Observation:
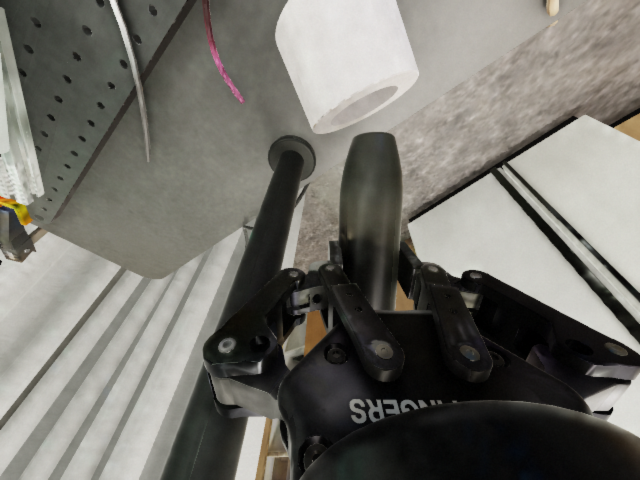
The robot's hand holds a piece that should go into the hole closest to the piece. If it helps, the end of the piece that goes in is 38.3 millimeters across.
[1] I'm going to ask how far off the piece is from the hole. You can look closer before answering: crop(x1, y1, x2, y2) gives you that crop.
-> crop(200, 0, 540, 340)
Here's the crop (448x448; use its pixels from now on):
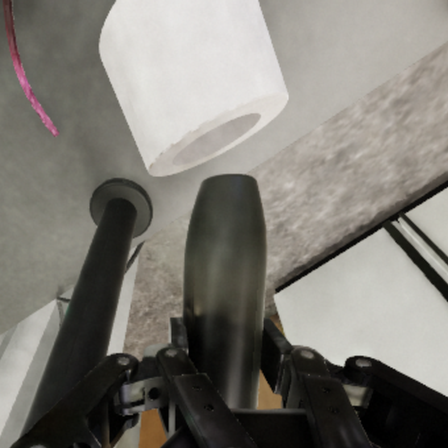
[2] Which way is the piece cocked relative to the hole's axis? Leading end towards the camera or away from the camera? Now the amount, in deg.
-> 8 degrees away
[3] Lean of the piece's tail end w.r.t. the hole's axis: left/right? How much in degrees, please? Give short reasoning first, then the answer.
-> Leading end at [228, 179]
50 mm back along its center line: [223, 288]
If it were straight, that would be at [265, 280]
The difference has a component of 41.8 px left
At about 2.14 px/mm, that's 41.8 / 2.14 = 19.5 mm
Its tail end leans asin(19.5 / 50) = 23° that way, so its leading end points right
=> 23 degrees left
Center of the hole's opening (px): [214, 141]
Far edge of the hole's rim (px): [218, 150]
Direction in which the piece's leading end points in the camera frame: [0.01, -0.98, -0.17]
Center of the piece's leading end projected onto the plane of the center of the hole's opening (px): [214, 141]
